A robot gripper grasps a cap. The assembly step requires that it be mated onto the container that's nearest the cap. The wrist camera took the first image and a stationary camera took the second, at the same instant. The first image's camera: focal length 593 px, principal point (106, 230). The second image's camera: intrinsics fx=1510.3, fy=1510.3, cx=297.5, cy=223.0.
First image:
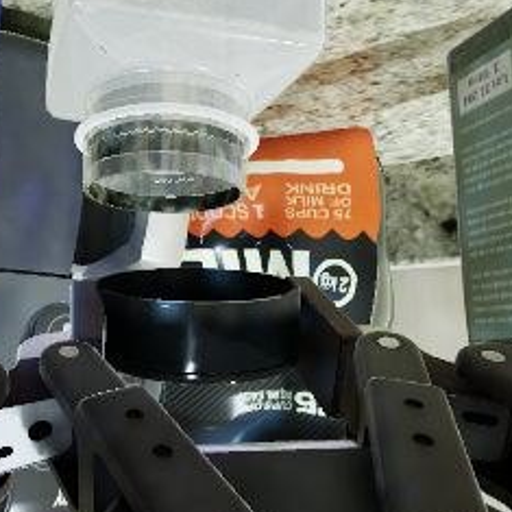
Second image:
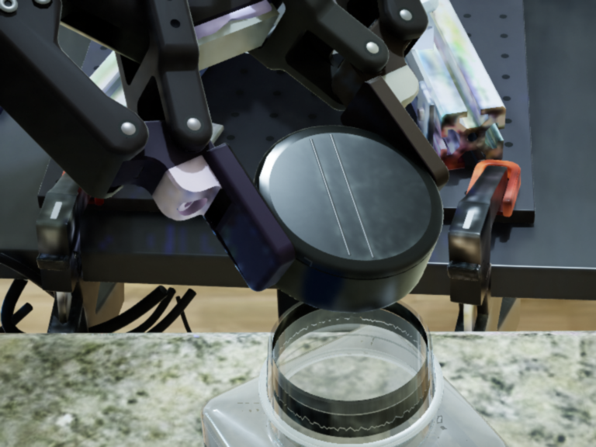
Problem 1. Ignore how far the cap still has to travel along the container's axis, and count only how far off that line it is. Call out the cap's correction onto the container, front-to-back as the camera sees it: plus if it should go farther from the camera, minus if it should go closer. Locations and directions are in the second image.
-15.5 mm
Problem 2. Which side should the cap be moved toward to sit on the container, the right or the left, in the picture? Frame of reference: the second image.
right
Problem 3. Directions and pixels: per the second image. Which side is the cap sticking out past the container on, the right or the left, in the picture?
left
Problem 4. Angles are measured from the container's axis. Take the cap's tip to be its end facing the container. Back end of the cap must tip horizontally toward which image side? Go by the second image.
Left
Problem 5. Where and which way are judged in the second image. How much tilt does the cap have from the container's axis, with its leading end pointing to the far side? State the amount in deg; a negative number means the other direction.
11
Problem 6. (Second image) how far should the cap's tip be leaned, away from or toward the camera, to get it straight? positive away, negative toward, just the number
-11°
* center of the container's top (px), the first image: (163, 194)
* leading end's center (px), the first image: (194, 282)
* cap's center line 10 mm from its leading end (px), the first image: (194, 318)
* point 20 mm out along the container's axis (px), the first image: (161, 259)
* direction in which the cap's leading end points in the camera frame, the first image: [-0.01, -1.00, -0.09]
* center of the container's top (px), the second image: (349, 344)
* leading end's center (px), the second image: (335, 237)
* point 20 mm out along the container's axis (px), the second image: (348, 293)
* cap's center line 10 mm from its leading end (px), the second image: (343, 215)
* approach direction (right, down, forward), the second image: [0.04, 0.77, 0.64]
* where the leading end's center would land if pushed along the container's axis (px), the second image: (337, 308)
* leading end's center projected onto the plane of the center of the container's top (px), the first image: (196, 182)
